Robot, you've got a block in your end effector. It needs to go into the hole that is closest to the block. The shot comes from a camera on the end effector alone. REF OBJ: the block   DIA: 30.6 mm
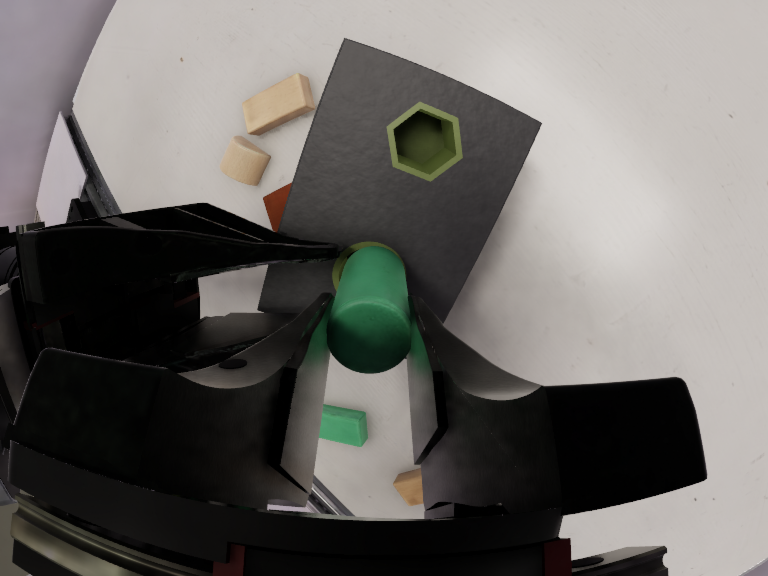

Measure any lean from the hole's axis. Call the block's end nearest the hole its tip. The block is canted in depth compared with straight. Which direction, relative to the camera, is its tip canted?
Away from the camera
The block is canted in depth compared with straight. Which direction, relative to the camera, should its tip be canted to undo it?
Toward the camera
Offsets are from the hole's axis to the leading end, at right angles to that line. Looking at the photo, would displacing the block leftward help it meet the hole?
Yes
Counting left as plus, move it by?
2.3 mm
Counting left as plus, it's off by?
-2.3 mm
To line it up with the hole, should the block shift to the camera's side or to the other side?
the other side
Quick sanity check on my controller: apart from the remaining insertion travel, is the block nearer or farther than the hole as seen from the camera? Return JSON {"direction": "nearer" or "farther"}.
{"direction": "nearer"}
